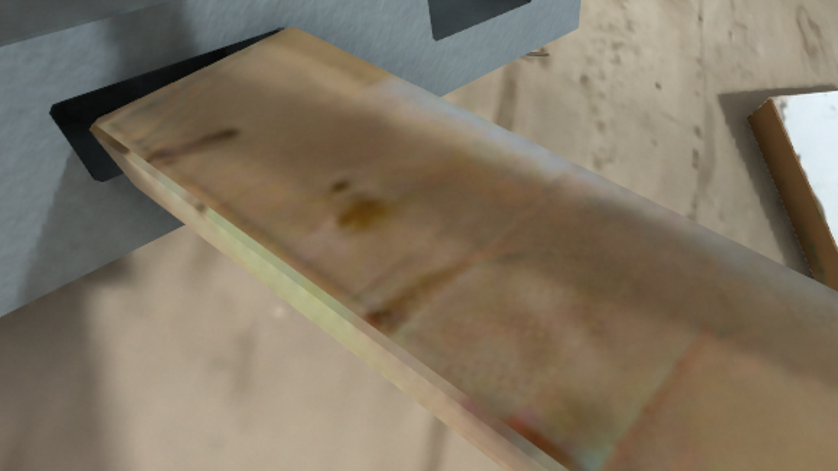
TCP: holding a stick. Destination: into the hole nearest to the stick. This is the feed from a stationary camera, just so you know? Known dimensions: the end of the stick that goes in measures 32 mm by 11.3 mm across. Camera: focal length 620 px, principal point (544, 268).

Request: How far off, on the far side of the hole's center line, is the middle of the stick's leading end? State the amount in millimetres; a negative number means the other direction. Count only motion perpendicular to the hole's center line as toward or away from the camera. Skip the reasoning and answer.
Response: 1.9

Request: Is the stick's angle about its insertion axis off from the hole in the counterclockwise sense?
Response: Yes.

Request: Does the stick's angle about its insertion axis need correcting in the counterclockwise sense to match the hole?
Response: No.

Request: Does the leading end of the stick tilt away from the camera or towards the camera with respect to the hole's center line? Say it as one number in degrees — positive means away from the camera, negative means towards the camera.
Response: -1

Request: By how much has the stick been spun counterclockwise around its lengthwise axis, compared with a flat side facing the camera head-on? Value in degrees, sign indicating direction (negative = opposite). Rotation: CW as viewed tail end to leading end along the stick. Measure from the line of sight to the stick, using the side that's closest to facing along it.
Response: -32
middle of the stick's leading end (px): (214, 102)
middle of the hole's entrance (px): (192, 103)
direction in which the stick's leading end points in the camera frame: [-0.79, -0.46, 0.41]
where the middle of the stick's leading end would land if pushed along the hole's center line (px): (209, 99)
